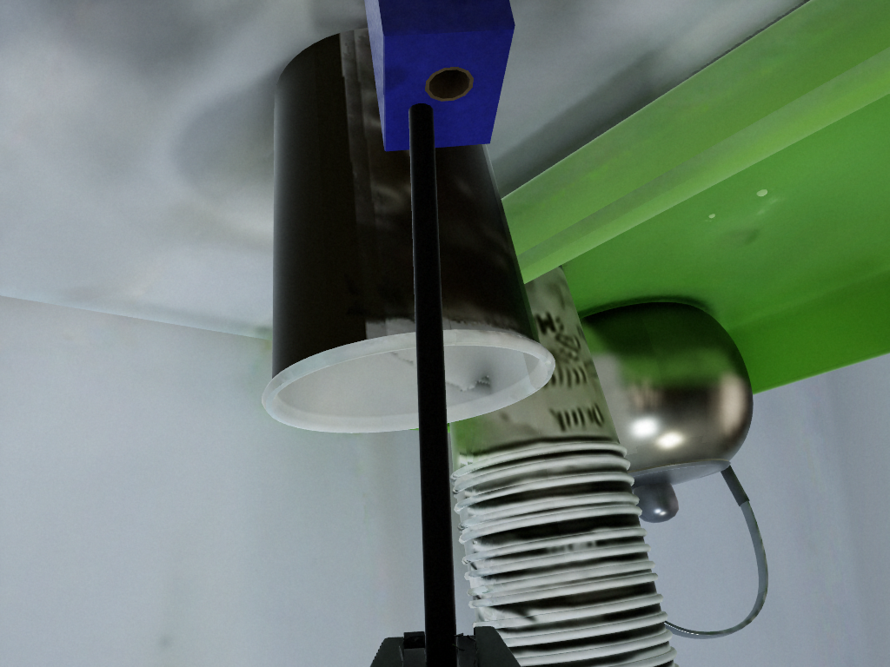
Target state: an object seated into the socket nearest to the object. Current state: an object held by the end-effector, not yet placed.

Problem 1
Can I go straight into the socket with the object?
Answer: Not yet. Swing the object's rear end 6° right, pivoting on its leading end. Shift the object 5.8 mm right and 7.3 mm away from the camera. Then slide it straight in.
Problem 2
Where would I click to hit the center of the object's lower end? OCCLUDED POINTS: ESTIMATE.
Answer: [420, 111]
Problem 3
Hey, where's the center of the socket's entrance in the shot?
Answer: [449, 84]
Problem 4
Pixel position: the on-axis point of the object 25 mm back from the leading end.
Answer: [425, 243]
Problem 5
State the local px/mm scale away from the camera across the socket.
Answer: 3.7
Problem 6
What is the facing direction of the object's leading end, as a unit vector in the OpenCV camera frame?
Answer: [-0.04, -0.95, 0.32]
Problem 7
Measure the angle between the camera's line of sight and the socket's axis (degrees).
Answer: 50
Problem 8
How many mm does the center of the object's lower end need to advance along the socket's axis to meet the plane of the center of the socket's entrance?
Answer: 10.5 mm
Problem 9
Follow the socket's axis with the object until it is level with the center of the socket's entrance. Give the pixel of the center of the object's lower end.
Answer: [413, 62]
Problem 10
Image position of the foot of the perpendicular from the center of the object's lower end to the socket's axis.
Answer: [457, 131]
